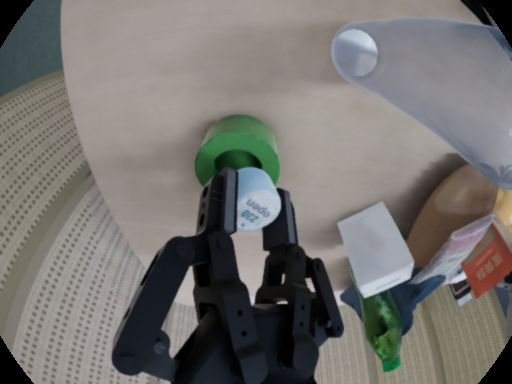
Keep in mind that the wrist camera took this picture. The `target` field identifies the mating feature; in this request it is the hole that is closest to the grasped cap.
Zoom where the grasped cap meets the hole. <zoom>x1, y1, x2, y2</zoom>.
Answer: <zoom>200, 110, 310, 220</zoom>
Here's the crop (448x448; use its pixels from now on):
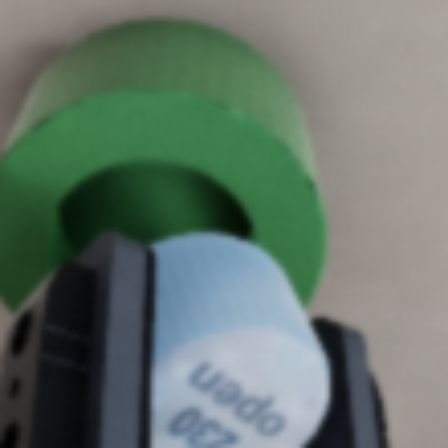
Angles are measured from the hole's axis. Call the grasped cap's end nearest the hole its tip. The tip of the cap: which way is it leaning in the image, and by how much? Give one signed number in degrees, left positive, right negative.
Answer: 15°
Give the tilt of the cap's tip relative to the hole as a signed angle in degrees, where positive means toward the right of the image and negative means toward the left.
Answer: -15°
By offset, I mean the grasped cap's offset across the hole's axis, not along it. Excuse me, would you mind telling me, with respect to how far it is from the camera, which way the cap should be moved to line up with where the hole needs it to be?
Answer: Farther from the camera
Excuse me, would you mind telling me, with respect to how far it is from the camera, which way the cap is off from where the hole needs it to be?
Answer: Too near the camera
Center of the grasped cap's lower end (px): [188, 321]
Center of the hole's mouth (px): [151, 252]
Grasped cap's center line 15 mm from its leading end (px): [212, 383]
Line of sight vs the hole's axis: 35°
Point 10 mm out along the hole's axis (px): [147, 286]
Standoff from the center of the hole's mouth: 22 mm
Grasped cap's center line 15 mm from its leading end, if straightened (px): [186, 386]
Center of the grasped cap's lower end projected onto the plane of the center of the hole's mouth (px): [191, 245]
